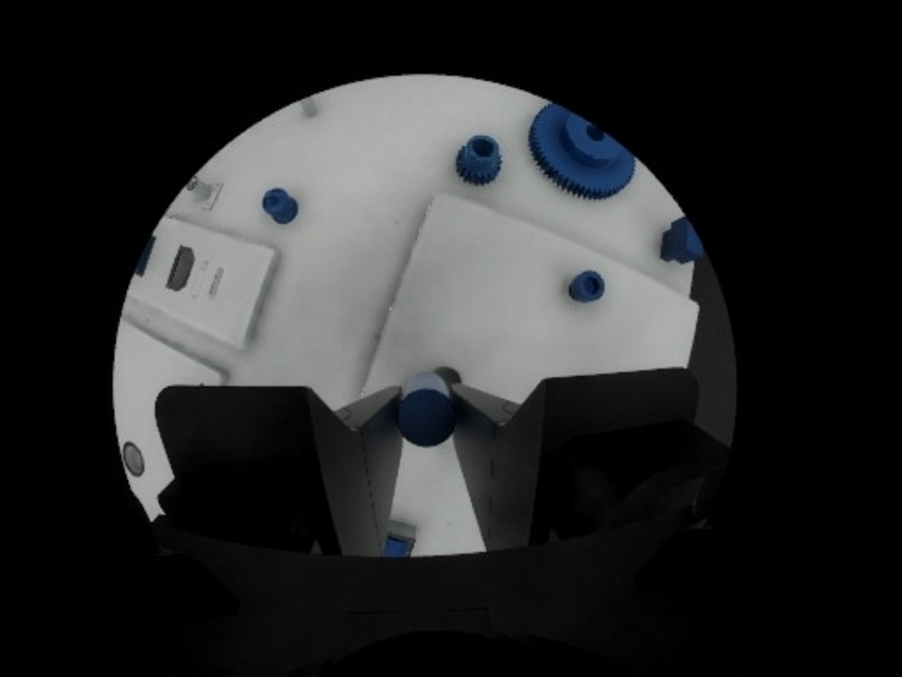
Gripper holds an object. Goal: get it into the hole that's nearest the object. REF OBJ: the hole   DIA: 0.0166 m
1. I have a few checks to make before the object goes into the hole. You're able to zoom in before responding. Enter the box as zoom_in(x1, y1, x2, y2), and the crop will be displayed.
zoom_in(370, 320, 550, 500)
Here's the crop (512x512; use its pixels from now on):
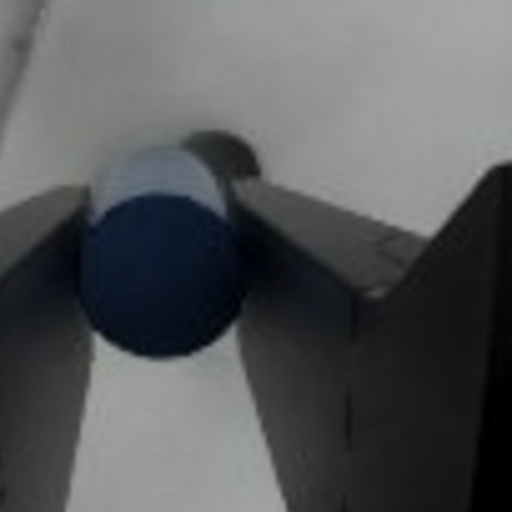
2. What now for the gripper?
Shift the object 7.5 mm to the right and 1.4 mm toward the top of the picture. Then push it straight in.
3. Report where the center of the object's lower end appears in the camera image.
(161, 200)
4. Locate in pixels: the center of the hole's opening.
(212, 188)
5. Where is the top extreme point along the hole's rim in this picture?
(212, 131)
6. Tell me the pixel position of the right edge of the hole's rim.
(270, 188)
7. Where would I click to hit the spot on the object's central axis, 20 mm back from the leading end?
(161, 223)
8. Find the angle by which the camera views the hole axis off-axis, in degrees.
6°
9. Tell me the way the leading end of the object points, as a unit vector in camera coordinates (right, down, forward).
[-0.07, 0.01, 1.00]
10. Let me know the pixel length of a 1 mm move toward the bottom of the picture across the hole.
6.8
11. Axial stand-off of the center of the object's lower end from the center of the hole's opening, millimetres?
Unclear when looking along the axis: about 0 to 10 mm. A side view would help.
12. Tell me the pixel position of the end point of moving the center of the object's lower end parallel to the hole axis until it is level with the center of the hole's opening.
(161, 198)
